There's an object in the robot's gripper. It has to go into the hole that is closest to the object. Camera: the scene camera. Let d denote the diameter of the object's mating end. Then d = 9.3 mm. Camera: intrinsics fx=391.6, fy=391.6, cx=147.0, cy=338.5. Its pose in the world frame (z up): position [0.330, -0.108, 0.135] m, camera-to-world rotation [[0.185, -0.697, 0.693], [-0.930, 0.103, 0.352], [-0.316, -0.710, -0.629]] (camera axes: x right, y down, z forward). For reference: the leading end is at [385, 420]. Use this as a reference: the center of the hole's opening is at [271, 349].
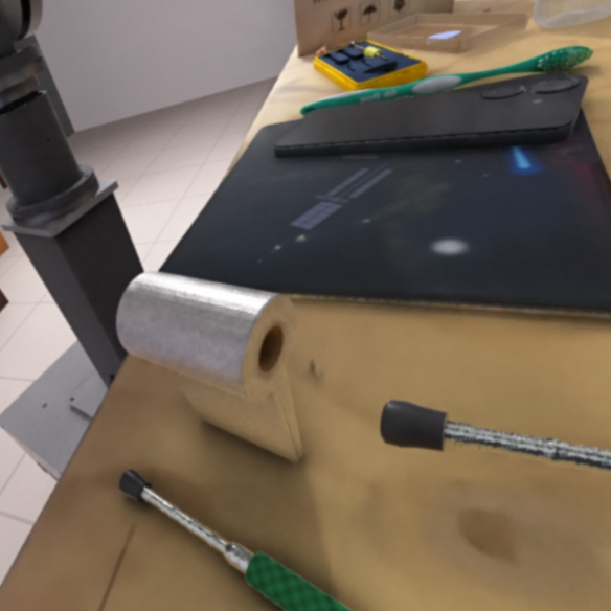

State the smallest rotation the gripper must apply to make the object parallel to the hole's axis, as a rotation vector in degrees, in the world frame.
[8, -5, -5]
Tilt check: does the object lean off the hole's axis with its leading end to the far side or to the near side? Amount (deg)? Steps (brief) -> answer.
If it were straight, the object would be seen about 83° from end-on
It's seen about 78° from end-on
Its rear end leans 83 - 78 = 5° to the near side, so its leading end points to the far side
=> 5° to the far side
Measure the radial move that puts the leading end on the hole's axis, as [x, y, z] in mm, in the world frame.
[4.7, -2.6, 5.6]
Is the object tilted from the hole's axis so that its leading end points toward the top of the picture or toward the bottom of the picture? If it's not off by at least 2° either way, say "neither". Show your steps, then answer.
Leading end at [385, 420]
20 mm back along its center line: [518, 445]
If it were straight, that would be at [513, 464]
The difference has a component of 20.3 px toward the top of the picture
At about 5.82 px/mm, that's 20.3 / 5.82 = 3.5 mm
Its rear end leans asin(3.5 / 20) = 10° that way, so its leading end points toward the bottom of the picture
=> down
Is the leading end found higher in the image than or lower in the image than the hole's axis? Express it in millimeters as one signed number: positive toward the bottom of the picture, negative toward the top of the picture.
7.7
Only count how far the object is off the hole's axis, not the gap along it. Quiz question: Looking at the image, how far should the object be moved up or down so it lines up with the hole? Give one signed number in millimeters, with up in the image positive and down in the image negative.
+7.7 mm
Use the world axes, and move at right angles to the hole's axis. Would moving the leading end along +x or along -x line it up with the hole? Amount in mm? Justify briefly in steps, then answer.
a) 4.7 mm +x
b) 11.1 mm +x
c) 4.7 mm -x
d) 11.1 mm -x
Move toward the bottom of the picture ≈ -7.7 mm, along [-0.70, 0.39, -0.60]
Move to the far side ≈ -1.3 mm, along [0.53, -0.29, -0.80]
x: -7.7 × -0.7 + -1.3 × 0.53 = 4.7 mm
=> a
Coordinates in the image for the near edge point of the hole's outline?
[261, 345]
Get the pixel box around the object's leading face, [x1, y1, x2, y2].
[379, 398, 391, 443]
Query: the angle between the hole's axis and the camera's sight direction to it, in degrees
67
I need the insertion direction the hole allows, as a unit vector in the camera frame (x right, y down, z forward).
[-0.72, -0.25, 0.64]
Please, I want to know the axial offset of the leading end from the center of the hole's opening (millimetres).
27.3
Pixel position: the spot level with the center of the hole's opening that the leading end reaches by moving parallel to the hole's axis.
[263, 379]
